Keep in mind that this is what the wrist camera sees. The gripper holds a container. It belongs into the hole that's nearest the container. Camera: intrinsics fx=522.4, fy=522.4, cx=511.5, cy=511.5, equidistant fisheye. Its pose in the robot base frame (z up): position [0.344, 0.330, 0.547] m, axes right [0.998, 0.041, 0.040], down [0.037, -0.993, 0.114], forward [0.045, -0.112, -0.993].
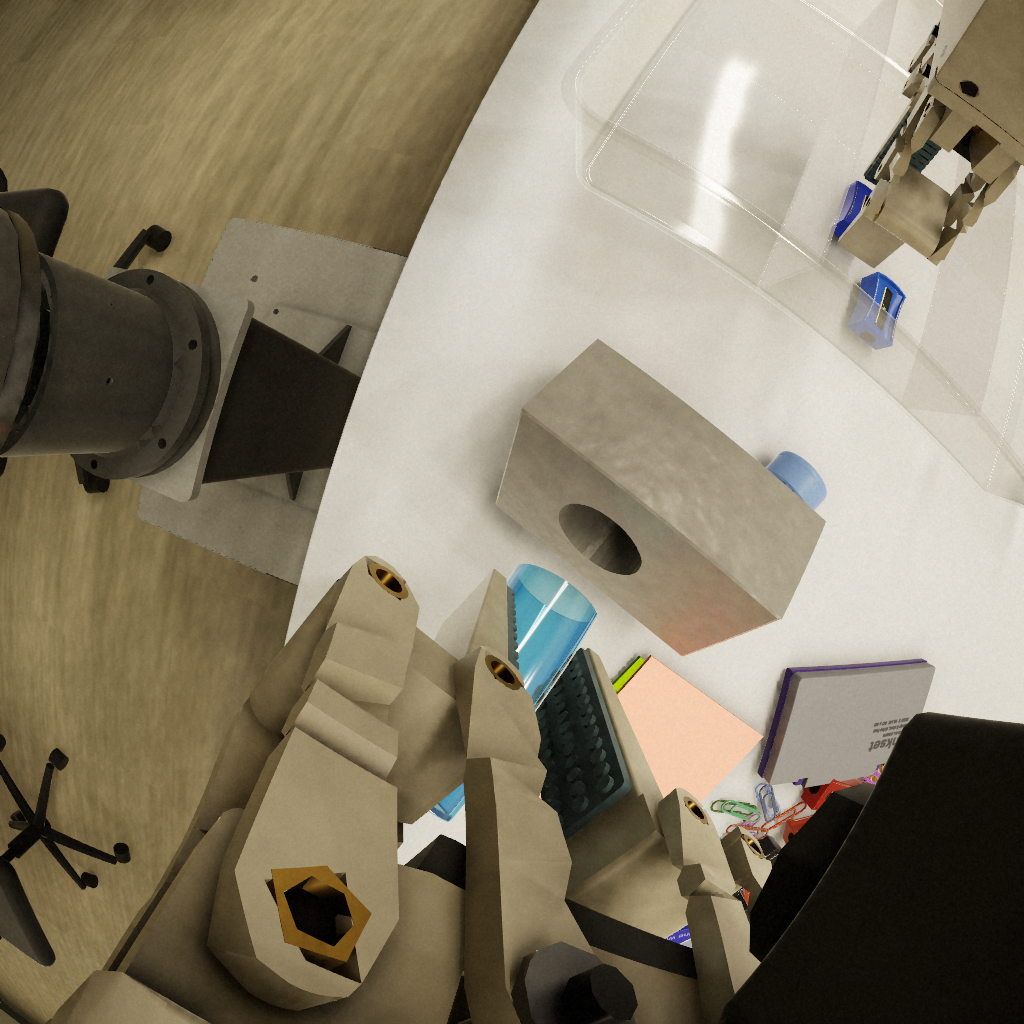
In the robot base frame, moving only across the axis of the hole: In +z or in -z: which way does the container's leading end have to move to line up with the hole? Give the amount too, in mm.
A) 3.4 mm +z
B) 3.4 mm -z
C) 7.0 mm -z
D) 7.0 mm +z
B
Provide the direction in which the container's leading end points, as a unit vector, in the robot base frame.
[0.55, 0.69, -0.47]
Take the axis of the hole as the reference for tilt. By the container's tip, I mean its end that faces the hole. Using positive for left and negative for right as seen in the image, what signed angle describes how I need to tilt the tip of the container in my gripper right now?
-5.0°
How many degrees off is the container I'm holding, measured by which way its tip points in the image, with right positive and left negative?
-5.0°
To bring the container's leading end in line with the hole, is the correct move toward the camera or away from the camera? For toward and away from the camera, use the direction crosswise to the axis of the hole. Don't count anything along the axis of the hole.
away
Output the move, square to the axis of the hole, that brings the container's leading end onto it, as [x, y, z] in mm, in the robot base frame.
[-0.4, -2.0, -3.4]
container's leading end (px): [555, 595]
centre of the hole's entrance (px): [598, 540]
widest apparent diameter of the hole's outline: 99 px
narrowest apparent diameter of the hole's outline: 45 px
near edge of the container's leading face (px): [566, 581]
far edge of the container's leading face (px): [545, 606]
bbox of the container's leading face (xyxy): [514, 563, 597, 624]
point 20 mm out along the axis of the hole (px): [557, 591]
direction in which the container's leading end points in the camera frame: [0.56, -0.72, 0.41]
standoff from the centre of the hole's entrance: 22.6 mm
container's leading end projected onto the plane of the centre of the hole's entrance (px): [603, 535]
